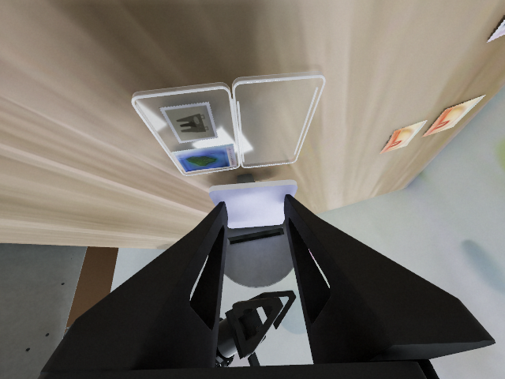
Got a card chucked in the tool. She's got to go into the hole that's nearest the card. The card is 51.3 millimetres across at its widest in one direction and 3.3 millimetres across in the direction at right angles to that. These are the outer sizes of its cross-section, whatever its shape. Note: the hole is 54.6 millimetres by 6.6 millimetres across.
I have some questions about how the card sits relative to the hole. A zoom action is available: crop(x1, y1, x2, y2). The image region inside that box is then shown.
crop(180, 160, 290, 270)
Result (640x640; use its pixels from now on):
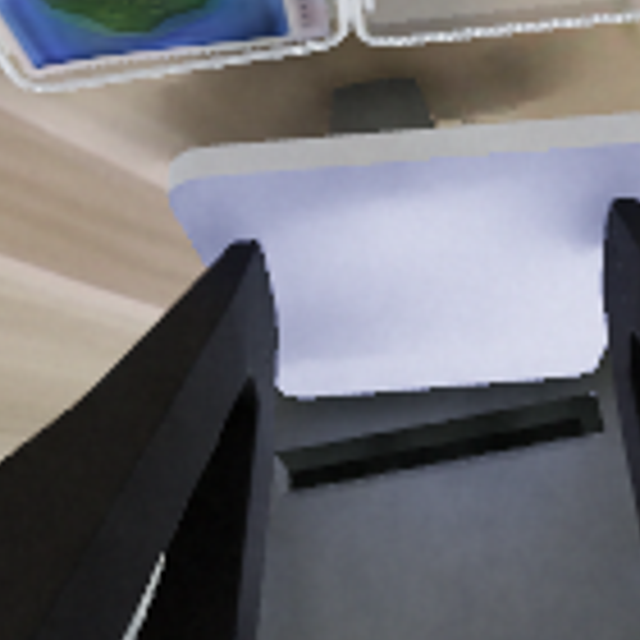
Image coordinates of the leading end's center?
(438, 376)
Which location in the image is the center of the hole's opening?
(440, 442)
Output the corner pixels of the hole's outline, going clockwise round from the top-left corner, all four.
(273, 452), (595, 392), (605, 431), (278, 494)
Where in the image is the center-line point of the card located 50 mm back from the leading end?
(430, 254)
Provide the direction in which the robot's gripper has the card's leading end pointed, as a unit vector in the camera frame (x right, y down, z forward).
[0.04, 0.48, 0.87]
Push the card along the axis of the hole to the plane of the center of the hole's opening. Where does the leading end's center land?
(438, 382)
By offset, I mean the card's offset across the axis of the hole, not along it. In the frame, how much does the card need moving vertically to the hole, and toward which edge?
9.9 mm, toward the bottom edge
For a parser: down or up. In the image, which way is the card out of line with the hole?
up
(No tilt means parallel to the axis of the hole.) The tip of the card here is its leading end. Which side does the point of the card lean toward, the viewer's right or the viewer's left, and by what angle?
The viewer's right, 2°
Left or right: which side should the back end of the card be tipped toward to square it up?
Right
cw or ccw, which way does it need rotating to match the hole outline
ccw
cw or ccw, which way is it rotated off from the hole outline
cw
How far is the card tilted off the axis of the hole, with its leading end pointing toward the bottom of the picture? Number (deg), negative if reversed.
1
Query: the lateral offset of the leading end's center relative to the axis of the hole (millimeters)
9.9 mm
